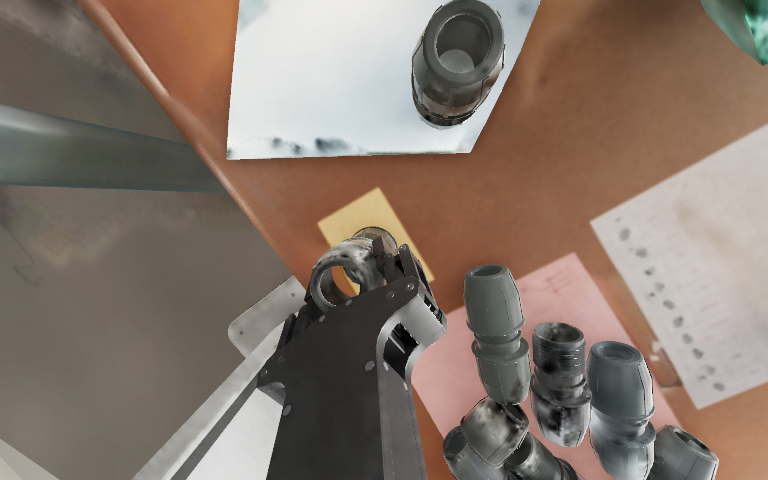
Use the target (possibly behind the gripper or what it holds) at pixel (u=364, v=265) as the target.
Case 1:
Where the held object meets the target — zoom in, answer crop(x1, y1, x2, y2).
crop(270, 190, 400, 320)
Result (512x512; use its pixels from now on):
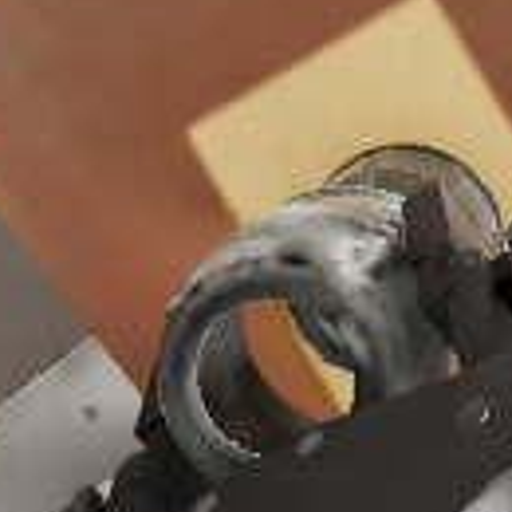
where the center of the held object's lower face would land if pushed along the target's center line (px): x=375, y=280
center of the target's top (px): x=371, y=296

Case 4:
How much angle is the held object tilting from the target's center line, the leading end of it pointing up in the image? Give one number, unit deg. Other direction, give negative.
-6

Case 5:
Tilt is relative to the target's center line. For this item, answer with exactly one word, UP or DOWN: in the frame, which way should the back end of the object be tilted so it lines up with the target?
DOWN

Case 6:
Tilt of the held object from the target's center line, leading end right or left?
right

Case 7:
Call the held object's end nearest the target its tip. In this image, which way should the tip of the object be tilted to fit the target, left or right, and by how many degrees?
Left, 3 degrees
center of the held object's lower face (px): x=351, y=317

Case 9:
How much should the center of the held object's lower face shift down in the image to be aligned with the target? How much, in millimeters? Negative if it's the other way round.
3.4

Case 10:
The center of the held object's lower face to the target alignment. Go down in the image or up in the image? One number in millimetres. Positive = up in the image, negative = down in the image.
-3.4
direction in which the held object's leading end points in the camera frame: [0.16, -0.10, 0.98]
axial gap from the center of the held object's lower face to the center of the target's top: 23.7 mm
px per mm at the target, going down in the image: 4.9
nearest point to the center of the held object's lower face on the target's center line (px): x=347, y=335
